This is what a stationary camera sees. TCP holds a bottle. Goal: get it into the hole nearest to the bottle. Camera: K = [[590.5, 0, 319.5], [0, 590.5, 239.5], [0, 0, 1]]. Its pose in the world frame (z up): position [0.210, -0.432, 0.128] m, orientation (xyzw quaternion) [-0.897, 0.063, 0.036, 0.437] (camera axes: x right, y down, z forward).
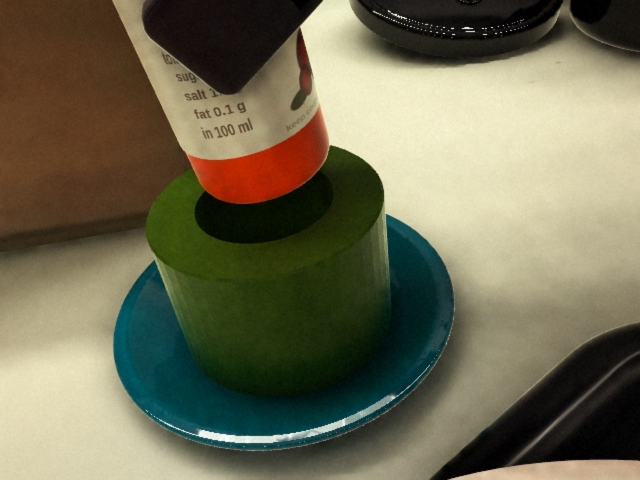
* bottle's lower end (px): [266, 167]
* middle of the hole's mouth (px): [264, 199]
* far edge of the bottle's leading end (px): [259, 136]
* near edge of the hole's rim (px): [272, 241]
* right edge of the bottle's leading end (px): [328, 147]
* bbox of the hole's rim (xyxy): [194, 162, 333, 243]
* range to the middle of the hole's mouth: 15.2 cm
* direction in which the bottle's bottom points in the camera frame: [0.24, 0.73, 0.64]
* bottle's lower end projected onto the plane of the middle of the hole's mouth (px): [272, 195]
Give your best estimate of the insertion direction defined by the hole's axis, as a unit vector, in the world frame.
[0.00, 0.00, -1.00]
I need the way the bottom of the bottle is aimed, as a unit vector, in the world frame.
[0.12, 0.04, -0.99]
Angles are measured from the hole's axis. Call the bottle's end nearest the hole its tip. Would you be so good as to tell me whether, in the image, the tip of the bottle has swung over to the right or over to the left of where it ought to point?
It has swung 7° over to the right.
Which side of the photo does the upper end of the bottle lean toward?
The left.
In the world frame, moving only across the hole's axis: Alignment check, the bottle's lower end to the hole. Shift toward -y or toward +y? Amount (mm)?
-y, 1.0 mm
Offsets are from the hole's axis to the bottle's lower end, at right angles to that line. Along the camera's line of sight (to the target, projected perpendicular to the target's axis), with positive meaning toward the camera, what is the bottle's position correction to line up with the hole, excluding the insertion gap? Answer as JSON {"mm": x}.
{"mm": 0.8}
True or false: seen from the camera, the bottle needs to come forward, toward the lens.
True
